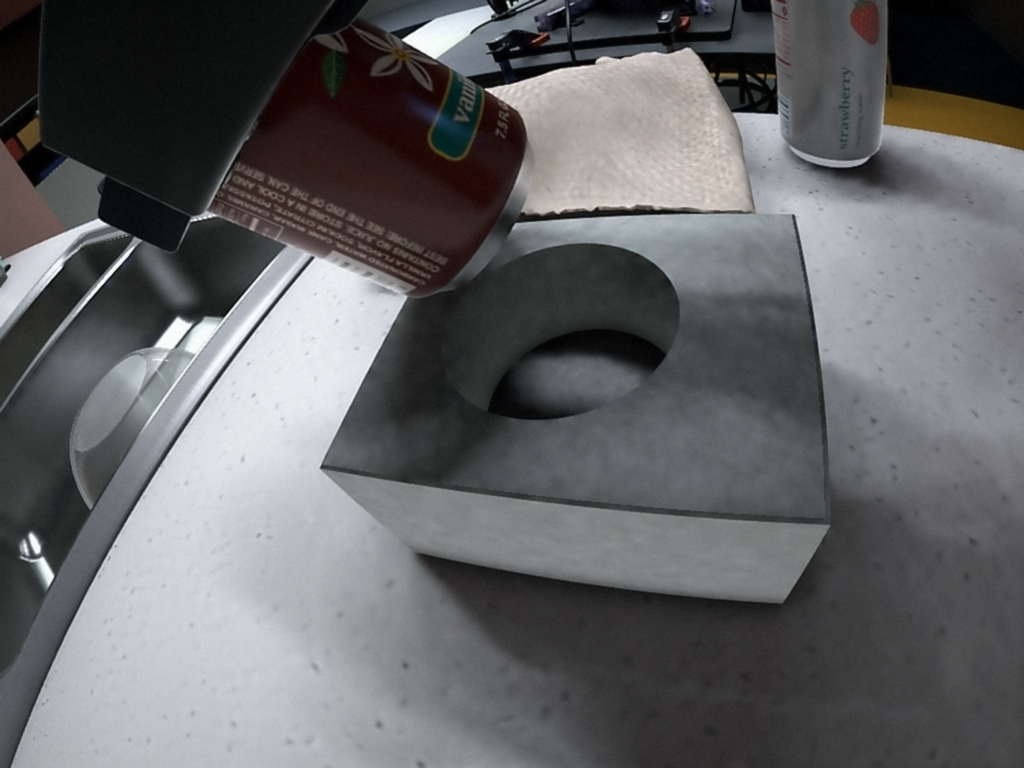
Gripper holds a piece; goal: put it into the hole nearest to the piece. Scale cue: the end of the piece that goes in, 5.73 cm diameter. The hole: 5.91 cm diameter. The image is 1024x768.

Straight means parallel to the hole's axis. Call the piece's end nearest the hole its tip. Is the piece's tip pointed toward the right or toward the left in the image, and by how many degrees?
Toward the right, 35.8°
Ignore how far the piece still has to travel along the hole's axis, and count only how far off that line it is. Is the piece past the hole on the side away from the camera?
Yes
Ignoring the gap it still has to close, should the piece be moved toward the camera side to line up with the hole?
Yes
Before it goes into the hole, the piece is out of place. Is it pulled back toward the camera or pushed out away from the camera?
Pushed out
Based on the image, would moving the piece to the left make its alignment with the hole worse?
Yes
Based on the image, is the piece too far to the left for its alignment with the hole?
Yes
